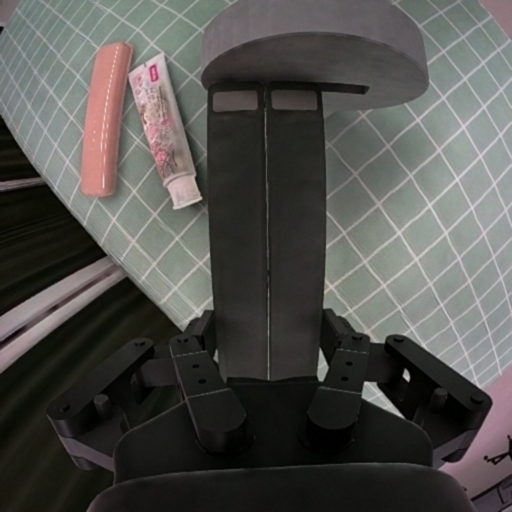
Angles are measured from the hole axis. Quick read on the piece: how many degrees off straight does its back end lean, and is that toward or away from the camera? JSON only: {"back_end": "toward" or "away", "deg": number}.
{"back_end": "toward", "deg": 7}

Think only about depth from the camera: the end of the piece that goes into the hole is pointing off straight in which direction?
Away from the camera

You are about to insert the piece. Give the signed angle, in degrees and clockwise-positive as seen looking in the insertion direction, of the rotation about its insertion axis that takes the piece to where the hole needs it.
-8°

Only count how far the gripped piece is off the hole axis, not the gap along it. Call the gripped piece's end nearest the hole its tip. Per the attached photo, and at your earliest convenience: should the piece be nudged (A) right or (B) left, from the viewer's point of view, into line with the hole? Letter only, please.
A

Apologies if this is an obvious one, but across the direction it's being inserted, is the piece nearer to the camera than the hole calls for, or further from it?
nearer

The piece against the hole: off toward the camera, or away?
toward the camera

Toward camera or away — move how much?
9 mm away from the camera.
